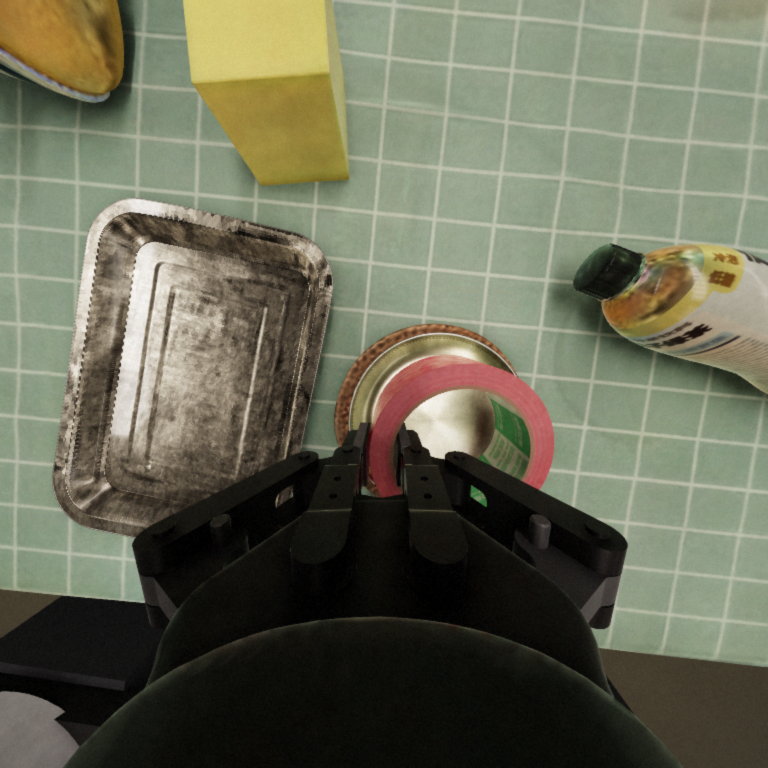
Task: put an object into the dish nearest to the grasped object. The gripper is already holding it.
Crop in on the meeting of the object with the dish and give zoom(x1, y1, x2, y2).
zoom(300, 260, 600, 560)
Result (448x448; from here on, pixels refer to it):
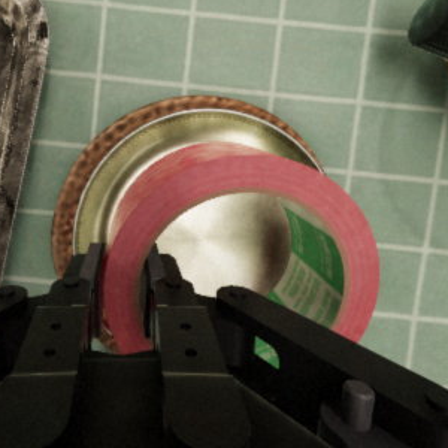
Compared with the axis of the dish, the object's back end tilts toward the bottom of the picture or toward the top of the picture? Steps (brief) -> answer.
Leading end at (213, 247)
30 mm back along its center line: (230, 276)
If it were straight, that would be at (230, 264)
The difference has a component of 12.4 px toward the bottom of the picture
At about 2.46 px/mm, that's 12.4 / 2.46 = 5.0 mm
Its back end leans asin(5.0 / 30) = 10° that way, so its leading end points toward the top of the picture
So: down
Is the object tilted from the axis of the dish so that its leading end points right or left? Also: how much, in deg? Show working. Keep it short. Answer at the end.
Leading end at (213, 247)
30 mm back along its center line: (230, 276)
If it were straight, that would be at (230, 264)
The difference has a component of 0.6 px right
At about 2.5 px/mm, that's 0.6 / 2.5 = 0.2 mm
Its back end leans asin(0.2 / 30) = 0° that way
So: 0°
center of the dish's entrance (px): (207, 245)
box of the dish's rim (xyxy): [77, 113, 338, 371]
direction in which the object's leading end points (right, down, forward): [0.00, -0.22, 0.97]
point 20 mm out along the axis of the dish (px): (217, 254)
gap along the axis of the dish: 10.4 mm
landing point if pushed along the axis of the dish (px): (208, 242)
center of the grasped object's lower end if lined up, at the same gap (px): (212, 250)
